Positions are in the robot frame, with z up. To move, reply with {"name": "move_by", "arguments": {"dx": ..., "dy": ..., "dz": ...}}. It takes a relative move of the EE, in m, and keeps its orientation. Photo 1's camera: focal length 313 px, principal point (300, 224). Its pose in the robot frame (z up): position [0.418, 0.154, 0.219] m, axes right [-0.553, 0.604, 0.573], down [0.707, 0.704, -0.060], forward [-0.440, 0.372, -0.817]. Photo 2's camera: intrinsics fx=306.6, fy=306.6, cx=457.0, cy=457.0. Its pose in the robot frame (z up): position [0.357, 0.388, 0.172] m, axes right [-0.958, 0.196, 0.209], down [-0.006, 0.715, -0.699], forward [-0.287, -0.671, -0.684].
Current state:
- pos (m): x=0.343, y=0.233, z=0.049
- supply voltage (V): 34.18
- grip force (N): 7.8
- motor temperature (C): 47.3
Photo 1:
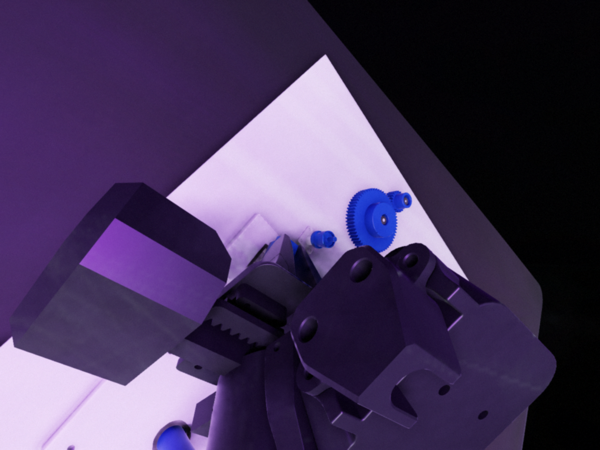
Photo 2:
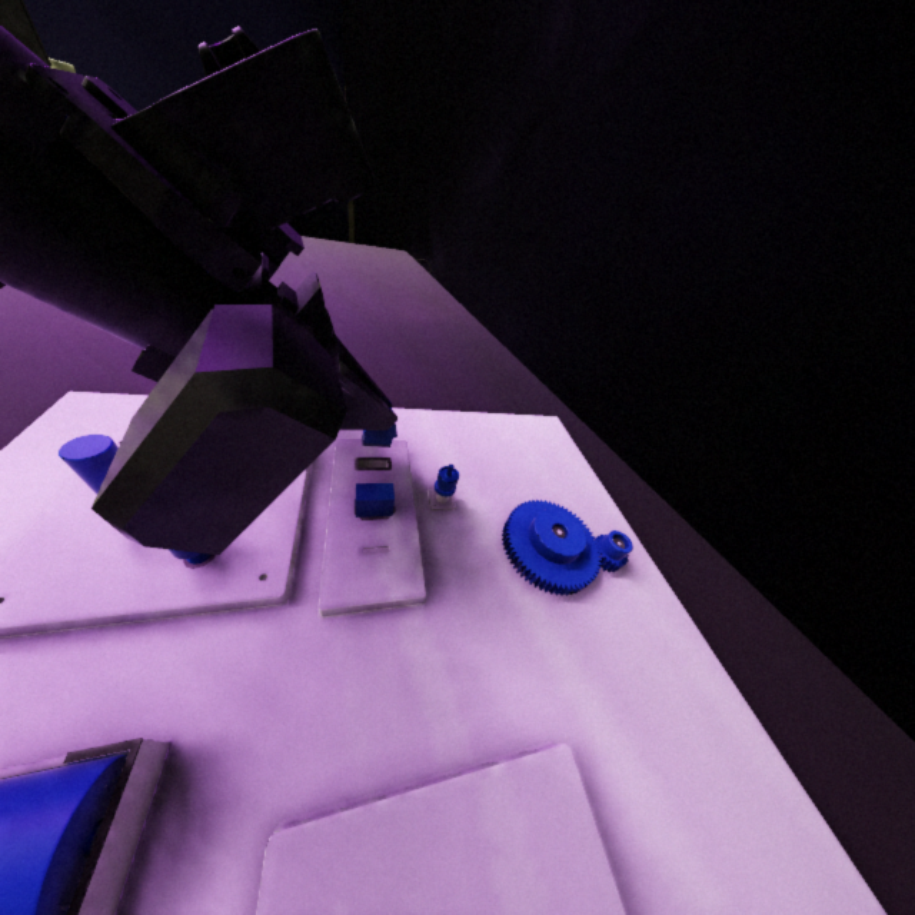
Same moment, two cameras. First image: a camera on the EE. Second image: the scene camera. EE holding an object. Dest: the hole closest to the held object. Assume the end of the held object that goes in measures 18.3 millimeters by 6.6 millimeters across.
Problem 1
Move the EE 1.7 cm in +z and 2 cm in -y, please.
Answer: {"name": "move_by", "arguments": {"dx": 0.000, "dy": -0.020, "dz": 0.017}}
